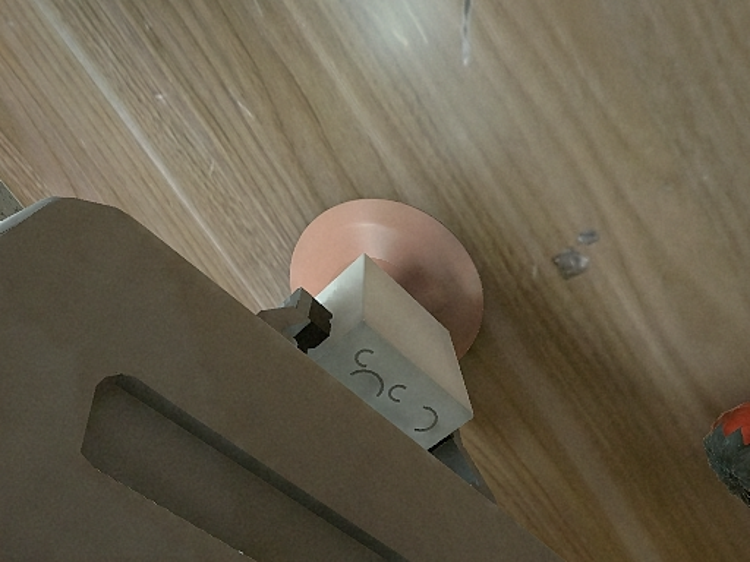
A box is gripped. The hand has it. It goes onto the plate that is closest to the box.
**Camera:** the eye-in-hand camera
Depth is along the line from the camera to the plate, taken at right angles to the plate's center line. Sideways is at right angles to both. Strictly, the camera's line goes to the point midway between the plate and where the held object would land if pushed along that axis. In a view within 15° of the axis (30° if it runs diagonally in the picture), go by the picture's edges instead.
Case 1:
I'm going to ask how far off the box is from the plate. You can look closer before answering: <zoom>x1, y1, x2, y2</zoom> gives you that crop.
<zoom>220, 190, 470, 440</zoom>
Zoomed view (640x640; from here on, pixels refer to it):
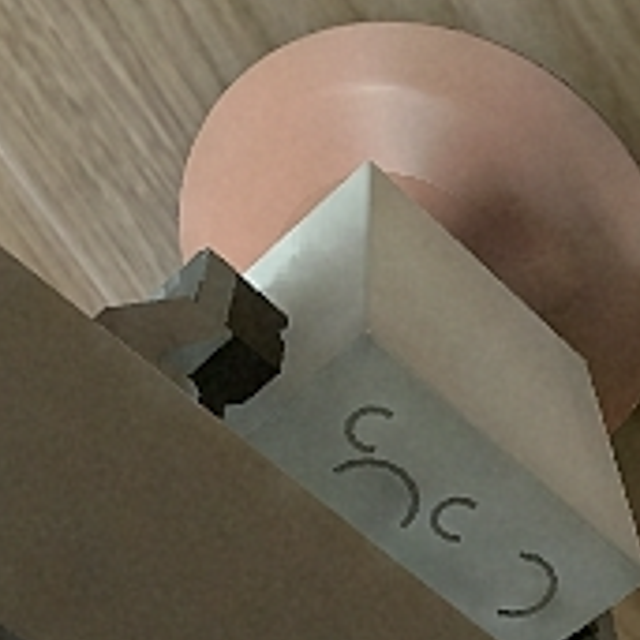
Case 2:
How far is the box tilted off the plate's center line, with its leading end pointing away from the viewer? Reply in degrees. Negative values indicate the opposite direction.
10
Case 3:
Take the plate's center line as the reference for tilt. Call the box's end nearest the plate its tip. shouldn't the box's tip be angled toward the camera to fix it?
yes
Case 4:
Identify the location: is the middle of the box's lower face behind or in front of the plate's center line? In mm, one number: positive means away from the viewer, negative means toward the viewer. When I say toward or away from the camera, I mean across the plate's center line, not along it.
-2
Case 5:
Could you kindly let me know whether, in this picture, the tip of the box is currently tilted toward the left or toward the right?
The tip is tilted toward the left.
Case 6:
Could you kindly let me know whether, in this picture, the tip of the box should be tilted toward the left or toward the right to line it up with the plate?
The tip should be tilted toward the right.
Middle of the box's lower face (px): [368, 360]
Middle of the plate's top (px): [395, 296]
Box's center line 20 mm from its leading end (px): [368, 428]
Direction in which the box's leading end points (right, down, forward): [-0.02, -0.43, 0.90]
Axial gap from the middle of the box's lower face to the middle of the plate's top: 23 mm
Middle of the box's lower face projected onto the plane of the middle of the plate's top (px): [410, 297]
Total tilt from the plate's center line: 19°
